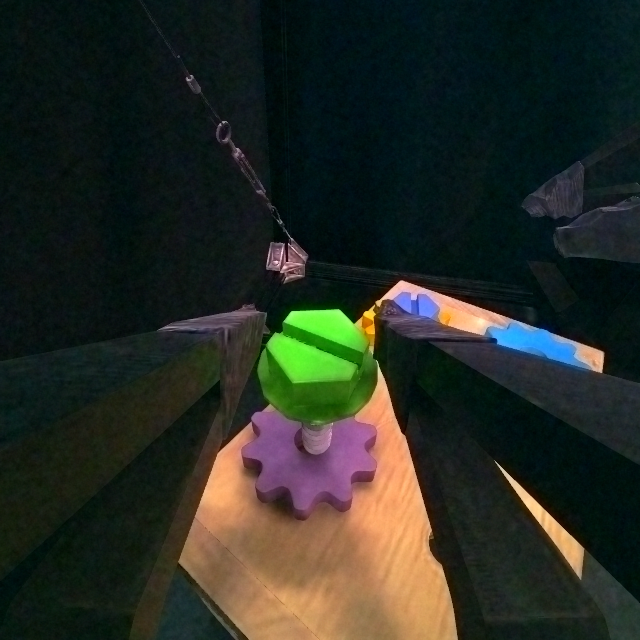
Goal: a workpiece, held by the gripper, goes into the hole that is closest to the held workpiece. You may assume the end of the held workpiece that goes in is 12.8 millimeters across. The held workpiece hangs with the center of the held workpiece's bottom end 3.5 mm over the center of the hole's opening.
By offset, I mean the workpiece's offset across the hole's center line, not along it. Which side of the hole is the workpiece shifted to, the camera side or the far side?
The camera side, 3.1 mm.

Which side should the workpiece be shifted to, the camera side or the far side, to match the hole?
The far side, 3.1 mm.

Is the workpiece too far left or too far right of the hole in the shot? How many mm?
Right, 2.2 mm

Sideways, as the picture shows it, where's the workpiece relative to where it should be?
Too far right

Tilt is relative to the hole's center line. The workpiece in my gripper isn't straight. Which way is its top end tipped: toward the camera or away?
Toward the camera.

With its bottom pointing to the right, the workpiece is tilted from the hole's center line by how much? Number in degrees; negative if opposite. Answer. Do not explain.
0
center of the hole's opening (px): x=311, y=438
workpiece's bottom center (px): x=316, y=440
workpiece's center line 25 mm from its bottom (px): x=317, y=409
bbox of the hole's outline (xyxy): [294, 424, 327, 454]
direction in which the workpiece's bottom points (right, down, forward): [-0.01, 0.68, 0.74]
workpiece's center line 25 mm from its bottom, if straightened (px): x=317, y=398
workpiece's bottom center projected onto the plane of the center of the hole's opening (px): x=316, y=446
